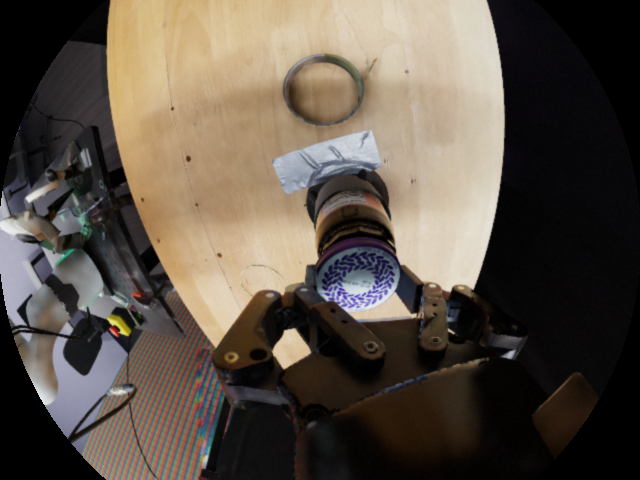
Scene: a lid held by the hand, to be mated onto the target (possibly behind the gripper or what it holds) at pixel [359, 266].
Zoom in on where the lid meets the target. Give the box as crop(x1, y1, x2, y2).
crop(270, 190, 430, 350)
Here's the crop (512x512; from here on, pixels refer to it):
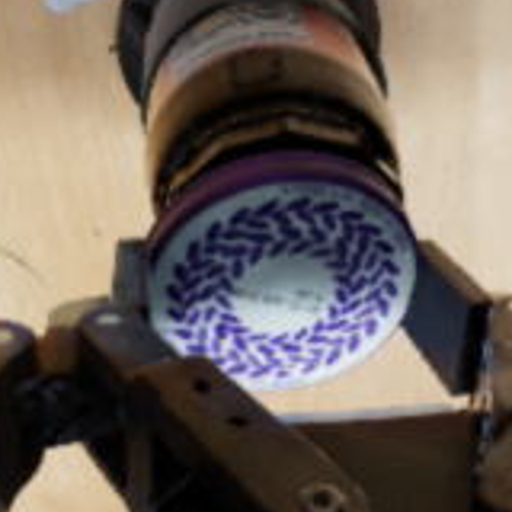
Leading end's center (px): (278, 273)
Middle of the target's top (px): (285, 244)
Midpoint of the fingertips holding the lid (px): (273, 263)
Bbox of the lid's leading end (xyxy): [137, 149, 412, 370]
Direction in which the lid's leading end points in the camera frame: [-0.02, -0.49, 0.87]
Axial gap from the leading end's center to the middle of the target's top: 3.1 mm
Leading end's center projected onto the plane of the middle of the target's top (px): (277, 264)
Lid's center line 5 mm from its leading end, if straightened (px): (280, 286)
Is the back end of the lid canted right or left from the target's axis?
Right
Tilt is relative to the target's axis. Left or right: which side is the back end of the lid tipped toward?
Right
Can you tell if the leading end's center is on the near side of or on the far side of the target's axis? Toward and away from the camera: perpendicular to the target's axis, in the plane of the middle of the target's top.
Far side
